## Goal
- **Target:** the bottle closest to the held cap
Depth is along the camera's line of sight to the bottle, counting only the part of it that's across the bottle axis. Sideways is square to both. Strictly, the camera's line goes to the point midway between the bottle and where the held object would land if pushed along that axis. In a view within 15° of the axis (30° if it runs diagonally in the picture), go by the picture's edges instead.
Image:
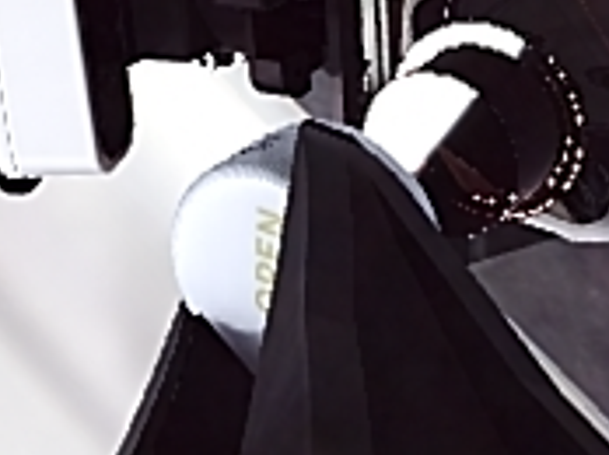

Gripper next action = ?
It's lined up and straight, so slide it straight on.
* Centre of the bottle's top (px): (437, 157)
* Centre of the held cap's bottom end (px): (339, 233)
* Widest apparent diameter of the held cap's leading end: 243 px
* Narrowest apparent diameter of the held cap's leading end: 179 px
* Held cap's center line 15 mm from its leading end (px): (267, 285)
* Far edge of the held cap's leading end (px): (271, 283)
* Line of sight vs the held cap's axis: 43°
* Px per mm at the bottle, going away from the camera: 5.8
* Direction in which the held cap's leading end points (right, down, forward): [0.55, -0.37, 0.74]
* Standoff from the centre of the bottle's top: 25.2 mm
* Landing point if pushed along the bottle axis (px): (439, 159)
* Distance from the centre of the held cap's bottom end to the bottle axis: 0.4 mm
